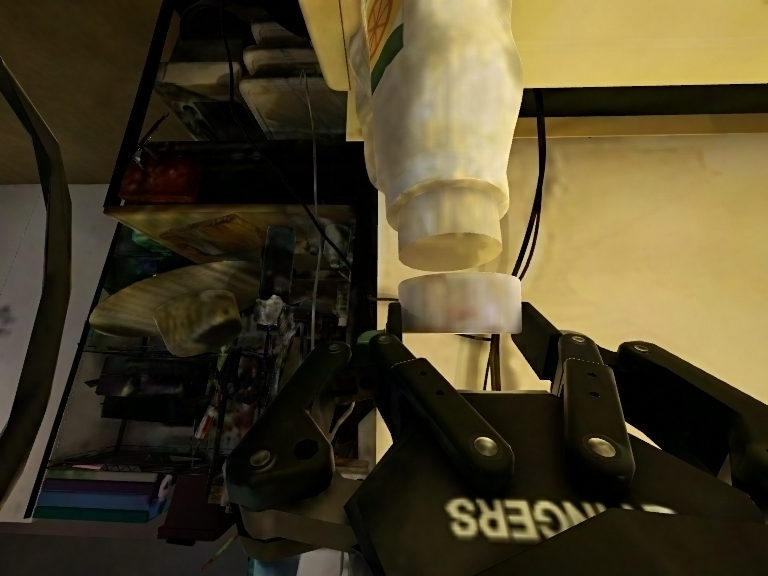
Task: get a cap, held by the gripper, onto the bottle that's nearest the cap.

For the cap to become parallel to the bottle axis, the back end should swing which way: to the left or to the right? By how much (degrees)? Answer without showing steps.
3 deg right

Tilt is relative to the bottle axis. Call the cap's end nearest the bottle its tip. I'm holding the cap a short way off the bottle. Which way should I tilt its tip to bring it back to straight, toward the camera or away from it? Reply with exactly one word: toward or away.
away

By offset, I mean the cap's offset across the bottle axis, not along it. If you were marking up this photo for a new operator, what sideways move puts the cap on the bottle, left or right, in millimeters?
Left, 2.8 mm

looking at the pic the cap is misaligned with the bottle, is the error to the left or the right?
to the right

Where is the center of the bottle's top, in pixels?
(448, 255)

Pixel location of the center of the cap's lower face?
(456, 282)

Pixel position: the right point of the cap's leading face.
(519, 280)

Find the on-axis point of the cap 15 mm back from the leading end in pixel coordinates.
(457, 311)

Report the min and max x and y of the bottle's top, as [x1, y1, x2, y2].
[398, 232, 502, 271]

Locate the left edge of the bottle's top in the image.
(398, 260)

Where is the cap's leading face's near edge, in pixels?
(455, 271)

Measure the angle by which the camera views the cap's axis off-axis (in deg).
81

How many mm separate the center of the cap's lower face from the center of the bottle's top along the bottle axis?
16.0 mm

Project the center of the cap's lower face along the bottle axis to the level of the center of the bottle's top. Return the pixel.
(454, 254)
